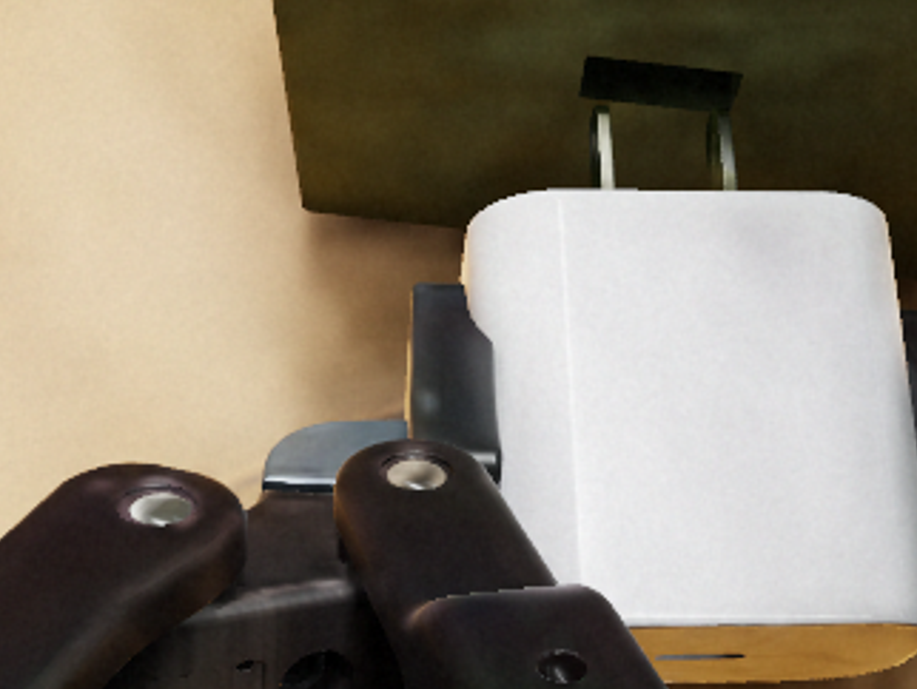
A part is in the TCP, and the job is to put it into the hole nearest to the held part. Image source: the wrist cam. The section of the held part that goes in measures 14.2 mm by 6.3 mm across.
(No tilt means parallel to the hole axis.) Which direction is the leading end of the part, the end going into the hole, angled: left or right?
left
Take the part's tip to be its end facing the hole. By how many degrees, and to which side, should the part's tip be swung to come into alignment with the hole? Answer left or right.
7 degrees, right
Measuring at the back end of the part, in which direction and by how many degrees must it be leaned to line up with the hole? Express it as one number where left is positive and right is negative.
+7°
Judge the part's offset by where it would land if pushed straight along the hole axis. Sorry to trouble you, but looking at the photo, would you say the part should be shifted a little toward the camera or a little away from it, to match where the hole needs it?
toward
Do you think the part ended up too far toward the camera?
No
